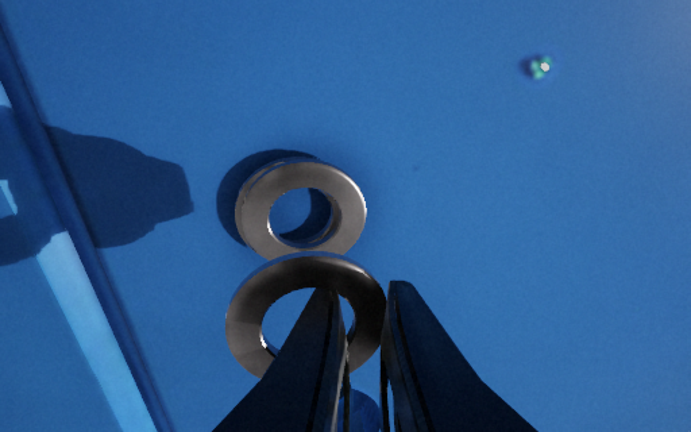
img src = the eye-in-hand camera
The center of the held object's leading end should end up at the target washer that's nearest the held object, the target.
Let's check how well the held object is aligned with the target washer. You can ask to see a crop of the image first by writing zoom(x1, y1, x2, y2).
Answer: zoom(120, 90, 440, 410)
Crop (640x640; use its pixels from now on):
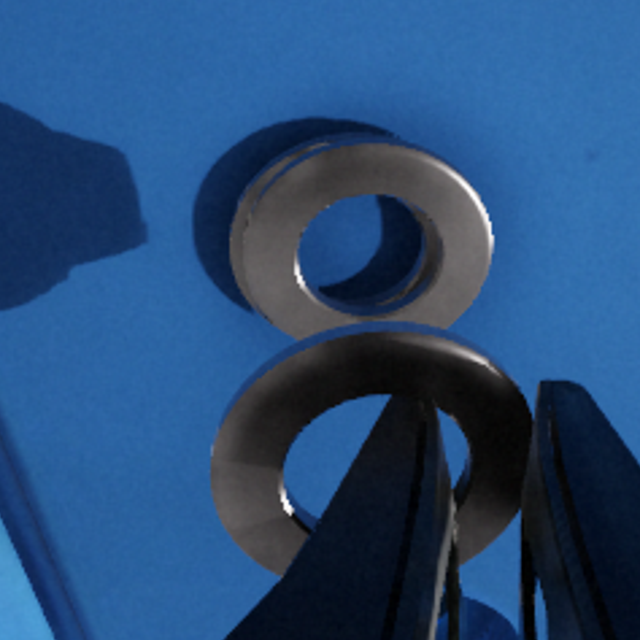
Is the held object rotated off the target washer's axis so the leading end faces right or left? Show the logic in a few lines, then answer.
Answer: Leading end at (375, 456)
10 mm back along its center line: (387, 530)
If it were straight, that would be at (384, 537)
The difference has a component of 3.8 px right
At about 11.79 px/mm, that's 3.8 / 11.79 = 0.3 mm
Its back end leans asin(0.3 / 10) = 2° that way, so its leading end points left
Final answer: left
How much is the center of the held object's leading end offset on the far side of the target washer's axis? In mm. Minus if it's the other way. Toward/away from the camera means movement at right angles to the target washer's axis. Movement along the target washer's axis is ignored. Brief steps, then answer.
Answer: Leading end at (375, 456), target washer at (369, 259)
Gap along the axis ≈ 33.9 mm
Pushed straight on, it lands at (353, 262)
Its miss has a component of 1.2 px away from the camera
Scale that way ≈ 7.04 px/mm
Offset = 1.2 / 7.04 = 0.2 mm
Final answer: 0.2
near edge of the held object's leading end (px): (357, 320)
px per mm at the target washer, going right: 8.4
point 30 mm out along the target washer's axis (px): (392, 424)
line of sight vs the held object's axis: 39°
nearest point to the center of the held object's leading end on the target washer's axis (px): (396, 452)
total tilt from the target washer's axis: 5°
